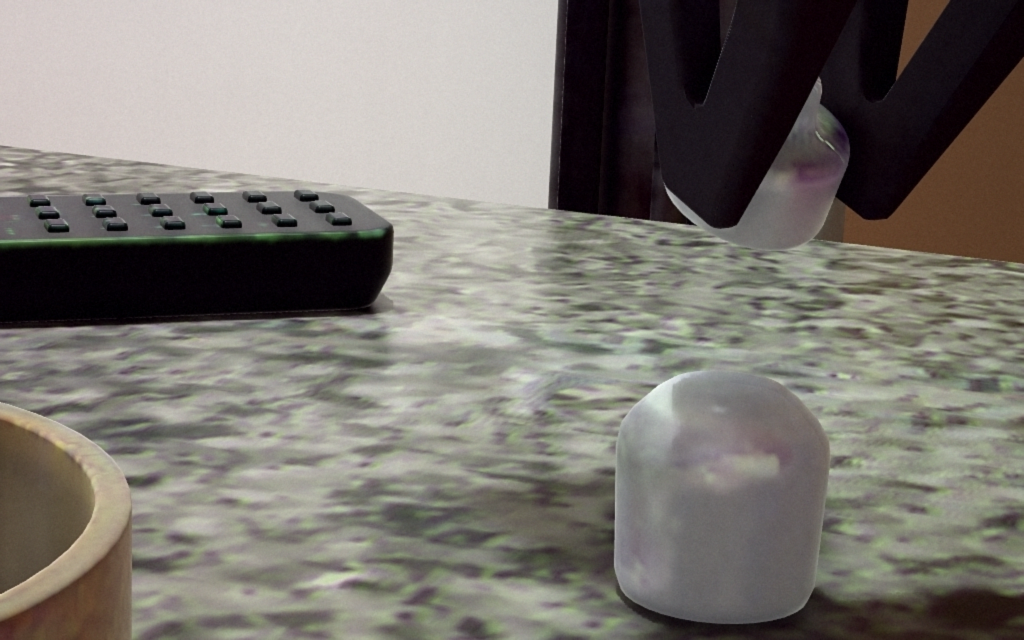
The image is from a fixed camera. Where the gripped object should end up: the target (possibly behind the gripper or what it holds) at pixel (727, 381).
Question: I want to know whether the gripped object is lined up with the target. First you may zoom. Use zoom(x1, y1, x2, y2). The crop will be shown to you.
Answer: zoom(590, 70, 940, 420)
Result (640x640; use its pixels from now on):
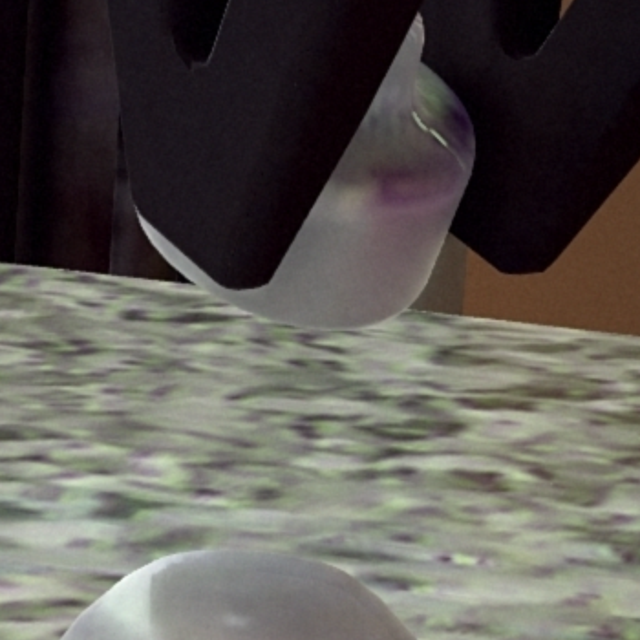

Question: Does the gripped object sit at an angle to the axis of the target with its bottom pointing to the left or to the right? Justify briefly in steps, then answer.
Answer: Bottom at [276, 236]
10 mm back along its center line: [321, 129]
If it were straight, that would be at [285, 102]
The difference has a component of 37.7 px to the right
At about 13.86 px/mm, that's 37.7 / 13.86 = 2.7 mm
Its top leans asin(2.7 / 10) = 16° that way, so its bottom points to the left
So: left

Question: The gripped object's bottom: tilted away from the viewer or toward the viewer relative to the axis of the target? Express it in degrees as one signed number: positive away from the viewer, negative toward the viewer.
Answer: +25

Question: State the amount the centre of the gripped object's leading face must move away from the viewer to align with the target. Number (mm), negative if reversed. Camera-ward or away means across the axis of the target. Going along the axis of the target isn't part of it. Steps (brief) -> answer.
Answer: Bottom at [276, 236], target at [252, 569]
Gap along the axis ≈ 25.5 mm
Pushed straight on, it lands at [252, 570]
Its miss has a component of 0.8 px toward the viewer
Scale that way ≈ 3.42 px/mm
Offset = 0.8 / 3.42 = 0.2 mm
So: +0.2
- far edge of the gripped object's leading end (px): [299, 157]
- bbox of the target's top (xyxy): [139, 540, 365, 600]
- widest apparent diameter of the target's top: 227 px
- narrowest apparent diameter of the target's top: 58 px
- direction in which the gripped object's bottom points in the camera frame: [-0.26, 0.74, 0.62]
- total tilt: 29 degrees
